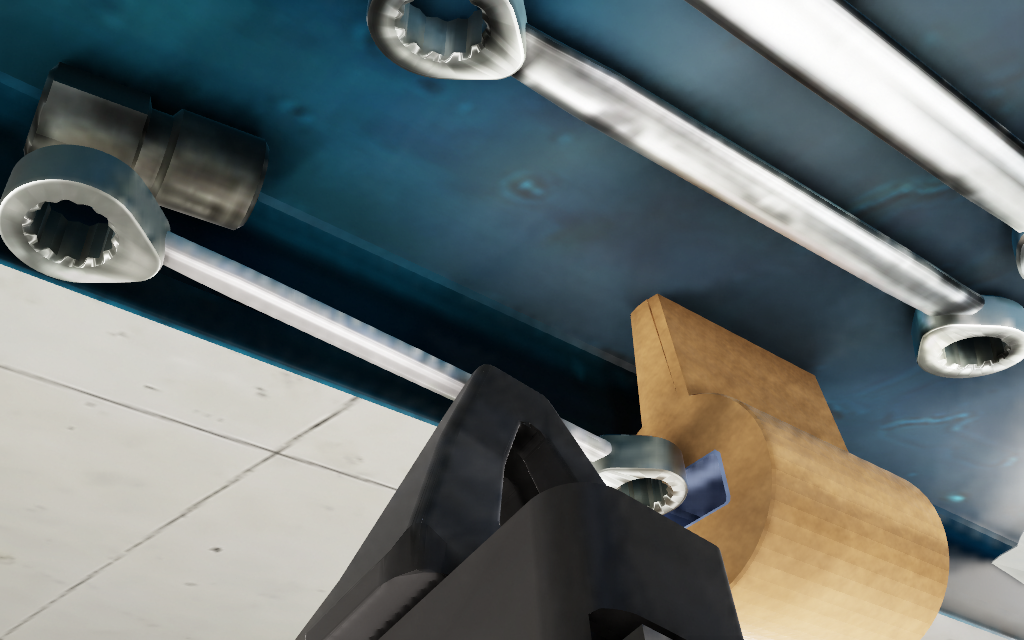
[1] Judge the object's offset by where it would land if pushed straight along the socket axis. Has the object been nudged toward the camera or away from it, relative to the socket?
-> Away from it

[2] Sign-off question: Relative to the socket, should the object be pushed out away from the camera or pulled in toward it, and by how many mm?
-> In toward the camera, 2 mm

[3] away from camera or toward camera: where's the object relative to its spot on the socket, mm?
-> away from camera, 2 mm

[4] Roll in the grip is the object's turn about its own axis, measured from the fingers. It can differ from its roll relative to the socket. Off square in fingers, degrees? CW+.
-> +8.2°

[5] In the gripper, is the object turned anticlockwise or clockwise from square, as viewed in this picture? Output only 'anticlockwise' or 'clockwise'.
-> clockwise

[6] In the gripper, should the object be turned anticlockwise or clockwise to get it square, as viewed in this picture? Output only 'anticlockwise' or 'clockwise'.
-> anticlockwise

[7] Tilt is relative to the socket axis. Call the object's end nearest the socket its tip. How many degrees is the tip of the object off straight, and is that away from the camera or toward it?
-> 3.1°, toward the camera

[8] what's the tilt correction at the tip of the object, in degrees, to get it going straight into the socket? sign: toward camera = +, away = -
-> -3.1°

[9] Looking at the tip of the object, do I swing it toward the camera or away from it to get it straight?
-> Away

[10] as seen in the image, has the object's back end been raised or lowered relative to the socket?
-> it's been raised.

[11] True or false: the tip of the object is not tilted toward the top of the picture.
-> True

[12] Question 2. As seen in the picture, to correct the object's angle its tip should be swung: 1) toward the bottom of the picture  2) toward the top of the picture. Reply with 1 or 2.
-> 2

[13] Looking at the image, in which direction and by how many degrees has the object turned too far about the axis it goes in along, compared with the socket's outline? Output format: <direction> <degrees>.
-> counterclockwise 1.9

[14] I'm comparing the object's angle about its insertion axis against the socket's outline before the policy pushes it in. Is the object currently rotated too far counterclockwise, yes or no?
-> Yes.

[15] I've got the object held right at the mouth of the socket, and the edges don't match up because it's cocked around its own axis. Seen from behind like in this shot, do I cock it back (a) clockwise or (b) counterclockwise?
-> a
